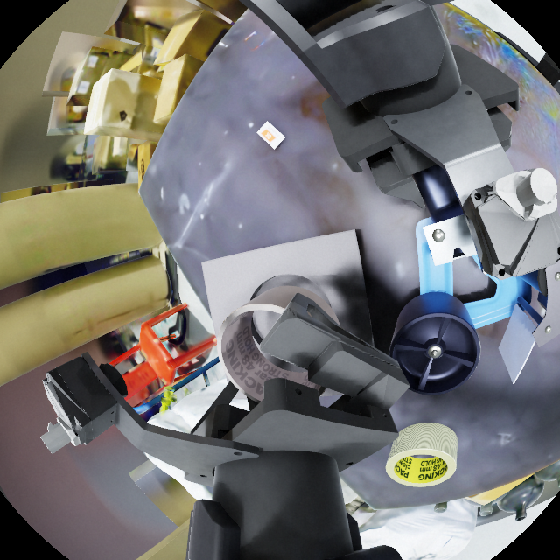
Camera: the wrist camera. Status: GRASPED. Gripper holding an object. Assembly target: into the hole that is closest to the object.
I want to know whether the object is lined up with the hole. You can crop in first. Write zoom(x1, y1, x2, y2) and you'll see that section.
zoom(190, 240, 360, 410)
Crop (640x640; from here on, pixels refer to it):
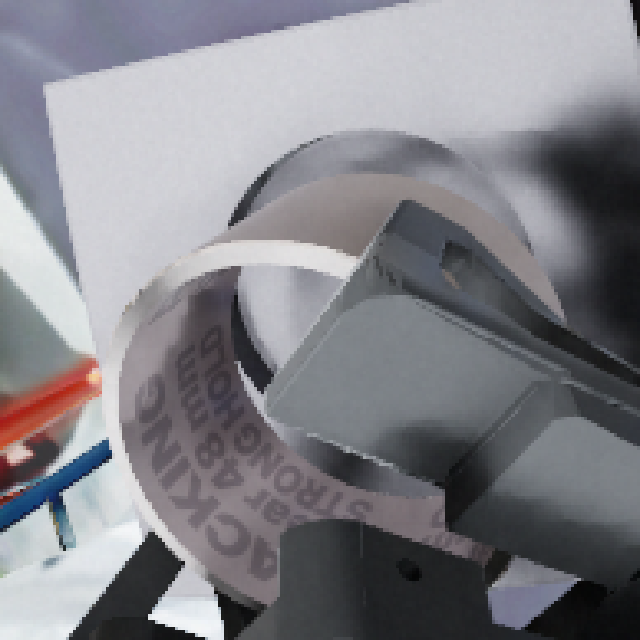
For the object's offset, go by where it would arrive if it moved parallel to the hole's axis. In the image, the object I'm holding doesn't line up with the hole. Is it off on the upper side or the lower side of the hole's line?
lower
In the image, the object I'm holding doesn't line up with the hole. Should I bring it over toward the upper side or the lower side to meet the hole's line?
upper
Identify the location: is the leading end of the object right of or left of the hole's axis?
Right
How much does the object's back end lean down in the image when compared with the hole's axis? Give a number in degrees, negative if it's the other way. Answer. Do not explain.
8.8
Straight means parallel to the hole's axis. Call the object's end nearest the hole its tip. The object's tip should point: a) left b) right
a
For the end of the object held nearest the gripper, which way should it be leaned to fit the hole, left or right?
right
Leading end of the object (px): [383, 354]
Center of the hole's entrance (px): [372, 294]
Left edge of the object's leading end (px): [216, 332]
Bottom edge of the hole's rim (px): [370, 447]
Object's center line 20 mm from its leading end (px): [352, 394]
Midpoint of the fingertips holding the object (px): [308, 376]
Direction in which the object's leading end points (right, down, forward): [0.36, -0.21, 0.91]
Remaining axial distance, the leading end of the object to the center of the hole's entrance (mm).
Hard to tell at this size: about 23 to 47 mm. A closer look would settle it.
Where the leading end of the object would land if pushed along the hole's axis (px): [407, 320]
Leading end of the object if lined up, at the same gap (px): [343, 324]
